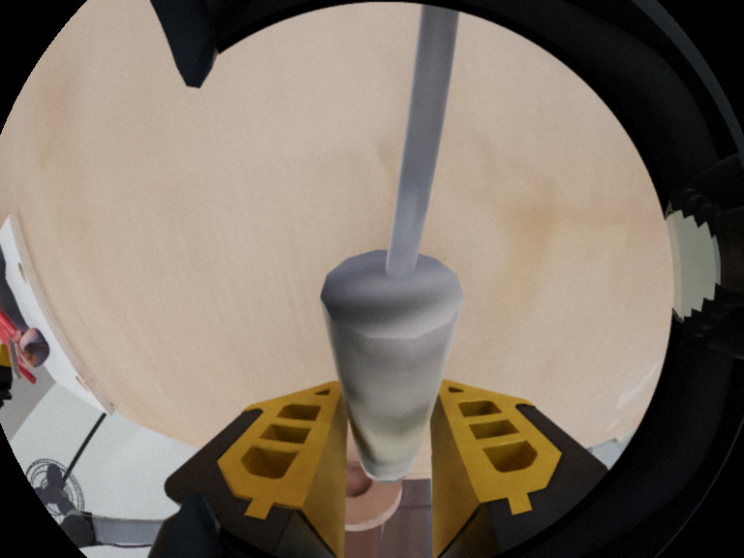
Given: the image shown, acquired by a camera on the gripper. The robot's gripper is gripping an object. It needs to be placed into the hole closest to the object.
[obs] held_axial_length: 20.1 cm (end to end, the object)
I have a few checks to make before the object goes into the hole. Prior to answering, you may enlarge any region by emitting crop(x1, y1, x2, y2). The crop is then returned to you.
crop(220, 248, 530, 558)
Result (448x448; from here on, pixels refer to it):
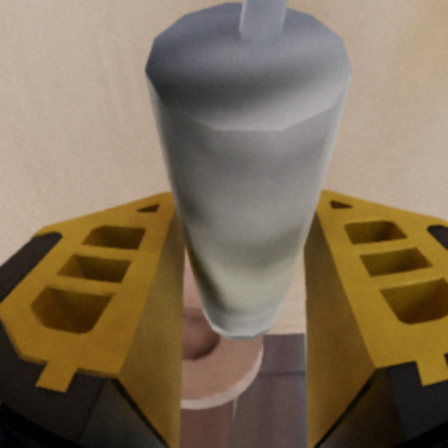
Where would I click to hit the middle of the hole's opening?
(189, 332)
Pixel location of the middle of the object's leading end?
(242, 306)
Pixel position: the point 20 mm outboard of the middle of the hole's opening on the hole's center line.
(182, 315)
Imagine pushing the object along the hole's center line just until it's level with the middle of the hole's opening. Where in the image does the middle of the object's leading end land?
(244, 340)
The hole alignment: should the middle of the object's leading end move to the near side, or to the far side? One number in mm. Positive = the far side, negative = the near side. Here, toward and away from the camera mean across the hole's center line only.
+9
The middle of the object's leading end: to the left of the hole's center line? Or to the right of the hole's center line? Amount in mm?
22 mm right
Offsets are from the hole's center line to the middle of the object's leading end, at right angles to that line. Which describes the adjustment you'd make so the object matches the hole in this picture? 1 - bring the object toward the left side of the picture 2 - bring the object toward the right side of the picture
1
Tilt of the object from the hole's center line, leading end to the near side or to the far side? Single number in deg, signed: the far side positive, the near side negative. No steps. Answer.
+10
